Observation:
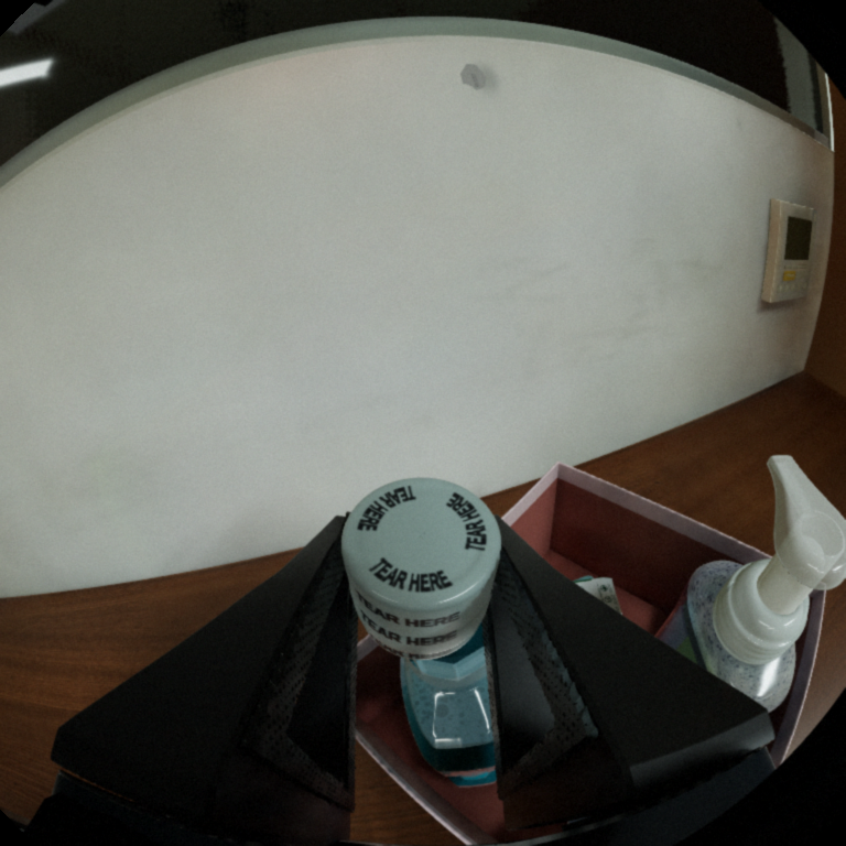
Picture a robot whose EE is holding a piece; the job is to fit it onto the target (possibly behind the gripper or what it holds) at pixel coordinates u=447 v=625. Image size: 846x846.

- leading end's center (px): (421, 603)
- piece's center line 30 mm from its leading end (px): (421, 540)
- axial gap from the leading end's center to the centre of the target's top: 10.4 mm
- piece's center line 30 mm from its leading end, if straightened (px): (399, 529)
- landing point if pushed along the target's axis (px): (427, 620)

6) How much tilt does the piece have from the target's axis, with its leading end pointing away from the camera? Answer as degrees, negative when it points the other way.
+7

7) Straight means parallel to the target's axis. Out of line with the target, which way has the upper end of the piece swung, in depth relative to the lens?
Toward the lens

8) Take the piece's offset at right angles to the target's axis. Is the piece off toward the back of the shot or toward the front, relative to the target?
Toward the back

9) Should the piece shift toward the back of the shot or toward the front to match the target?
Toward the front

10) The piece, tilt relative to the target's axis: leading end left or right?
left

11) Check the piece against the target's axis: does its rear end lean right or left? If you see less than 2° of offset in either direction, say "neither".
right
